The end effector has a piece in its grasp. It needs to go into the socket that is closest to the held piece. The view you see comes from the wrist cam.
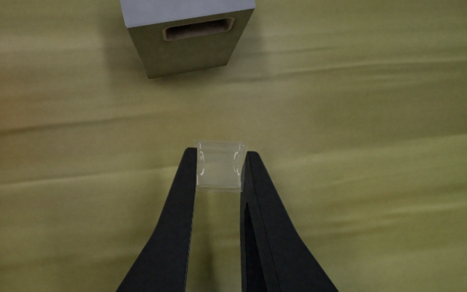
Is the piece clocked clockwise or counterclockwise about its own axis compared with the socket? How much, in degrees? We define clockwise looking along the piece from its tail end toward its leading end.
counterclockwise, 3 degrees
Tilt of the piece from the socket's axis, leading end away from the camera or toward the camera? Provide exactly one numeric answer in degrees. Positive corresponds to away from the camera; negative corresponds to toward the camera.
-8
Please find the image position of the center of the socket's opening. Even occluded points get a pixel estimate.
(198, 29)
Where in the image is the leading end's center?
(221, 141)
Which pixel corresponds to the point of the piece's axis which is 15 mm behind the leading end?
(218, 187)
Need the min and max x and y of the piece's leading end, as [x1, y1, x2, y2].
[194, 138, 249, 144]
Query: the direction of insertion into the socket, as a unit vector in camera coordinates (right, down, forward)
[-0.21, -0.98, 0.00]
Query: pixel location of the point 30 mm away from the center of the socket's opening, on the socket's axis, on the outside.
(218, 123)
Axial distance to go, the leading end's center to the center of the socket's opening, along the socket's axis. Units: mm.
36 mm
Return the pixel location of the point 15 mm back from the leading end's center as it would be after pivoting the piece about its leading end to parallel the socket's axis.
(230, 188)
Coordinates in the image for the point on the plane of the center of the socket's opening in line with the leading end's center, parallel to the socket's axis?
(197, 30)
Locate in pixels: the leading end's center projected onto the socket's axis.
(222, 141)
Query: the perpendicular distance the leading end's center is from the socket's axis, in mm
1 mm
